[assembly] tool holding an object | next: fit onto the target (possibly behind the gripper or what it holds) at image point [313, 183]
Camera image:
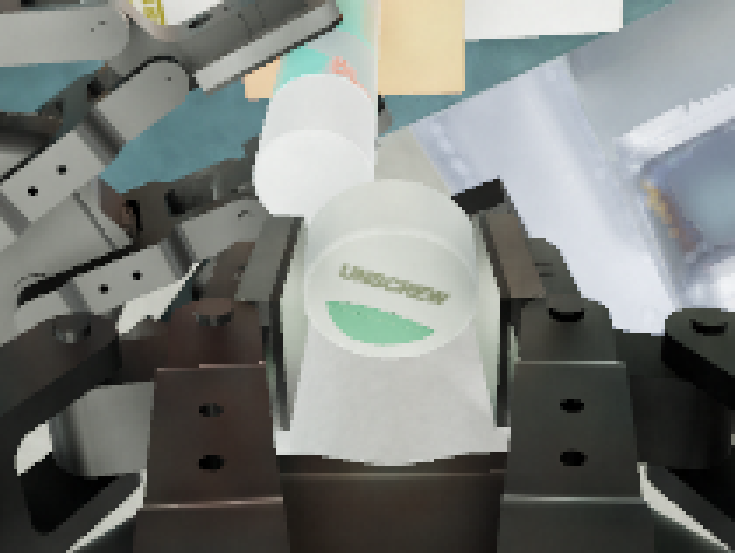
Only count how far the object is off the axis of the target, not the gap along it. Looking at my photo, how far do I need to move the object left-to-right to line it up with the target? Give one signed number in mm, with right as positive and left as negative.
-15.7 mm
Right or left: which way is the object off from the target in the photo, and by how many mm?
Right, 15.7 mm
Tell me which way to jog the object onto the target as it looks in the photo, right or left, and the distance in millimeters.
Left, 15.7 millimeters
